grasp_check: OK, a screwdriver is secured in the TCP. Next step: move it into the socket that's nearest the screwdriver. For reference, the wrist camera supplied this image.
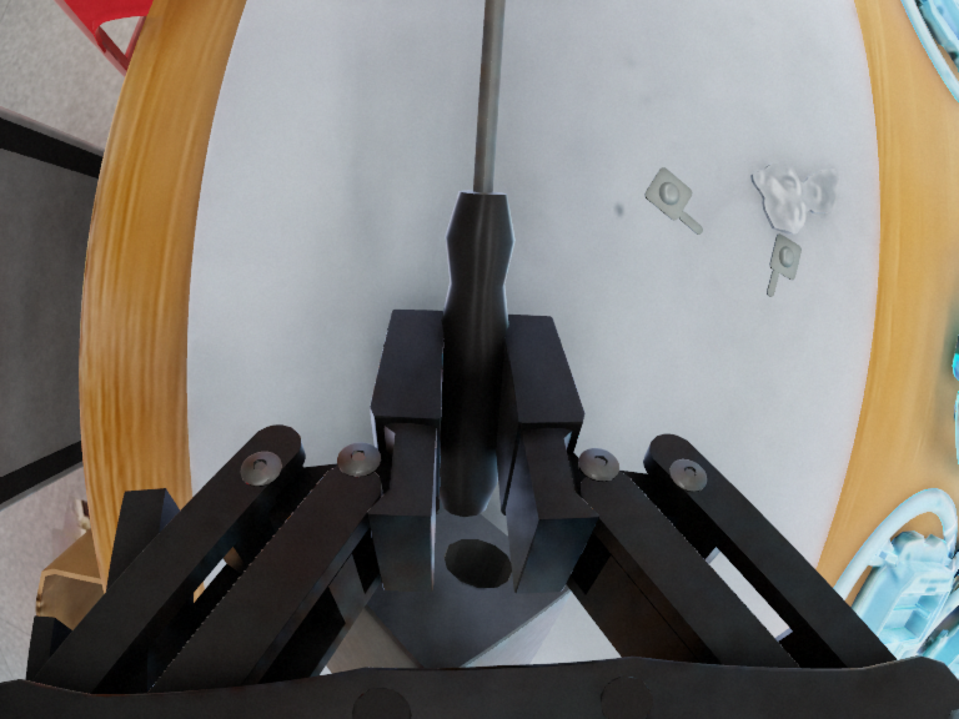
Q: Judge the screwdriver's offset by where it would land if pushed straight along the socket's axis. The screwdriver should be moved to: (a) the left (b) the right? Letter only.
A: b
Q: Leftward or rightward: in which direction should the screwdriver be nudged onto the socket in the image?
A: Rightward
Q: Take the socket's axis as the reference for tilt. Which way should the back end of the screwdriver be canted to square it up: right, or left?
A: It should be canted right.
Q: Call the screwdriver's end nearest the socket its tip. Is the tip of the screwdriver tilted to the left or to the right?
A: The tip is tilted to the right.
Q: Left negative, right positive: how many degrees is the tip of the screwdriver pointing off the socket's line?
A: 10°
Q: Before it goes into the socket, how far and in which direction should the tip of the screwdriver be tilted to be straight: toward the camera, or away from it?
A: 7° toward the camera
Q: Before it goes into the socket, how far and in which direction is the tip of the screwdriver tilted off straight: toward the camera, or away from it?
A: 7° away from the camera
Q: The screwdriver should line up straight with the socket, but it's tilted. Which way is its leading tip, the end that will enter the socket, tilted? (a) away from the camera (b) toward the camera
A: a
